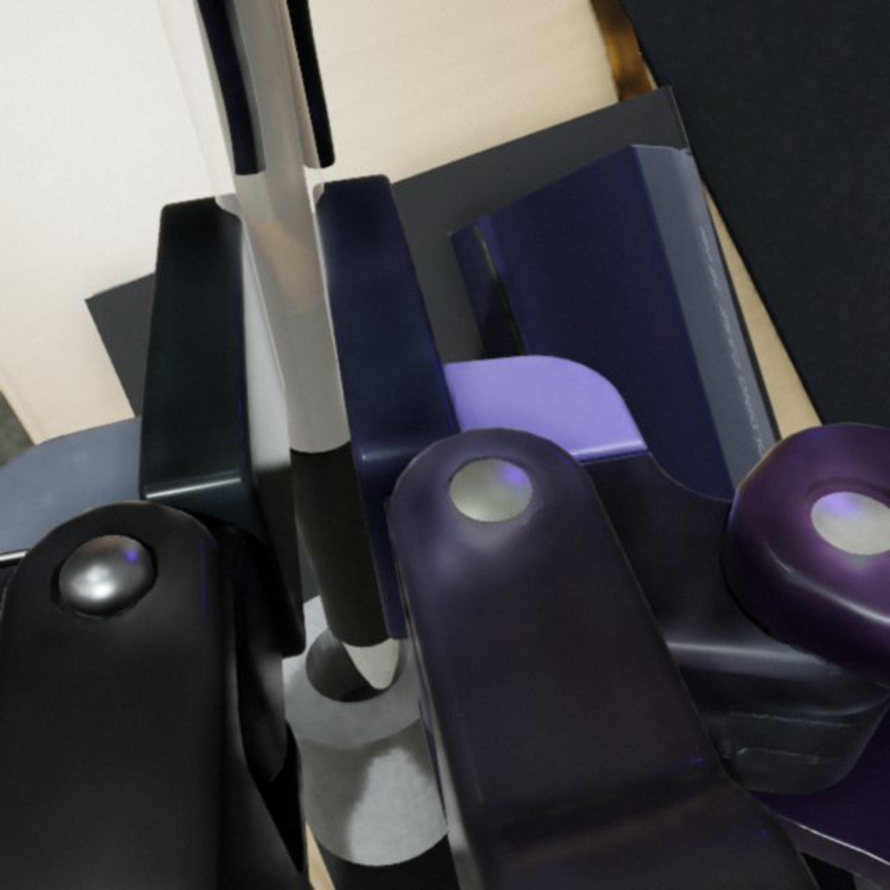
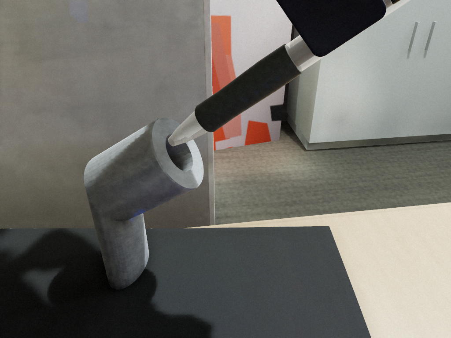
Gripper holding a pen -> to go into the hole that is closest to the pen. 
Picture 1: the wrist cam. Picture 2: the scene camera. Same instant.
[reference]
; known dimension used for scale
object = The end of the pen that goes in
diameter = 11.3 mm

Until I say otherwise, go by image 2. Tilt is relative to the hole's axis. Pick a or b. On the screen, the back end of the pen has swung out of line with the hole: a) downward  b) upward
b
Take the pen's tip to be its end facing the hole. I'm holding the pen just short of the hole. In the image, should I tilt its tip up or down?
Up
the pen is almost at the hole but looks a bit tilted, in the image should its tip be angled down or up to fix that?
its tip should be angled up.
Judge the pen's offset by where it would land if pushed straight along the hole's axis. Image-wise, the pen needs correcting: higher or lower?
Lower
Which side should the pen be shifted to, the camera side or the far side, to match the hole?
The far side, 5 mm.
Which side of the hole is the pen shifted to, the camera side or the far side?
The camera side, 5 mm.
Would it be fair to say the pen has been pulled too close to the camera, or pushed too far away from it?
pulled
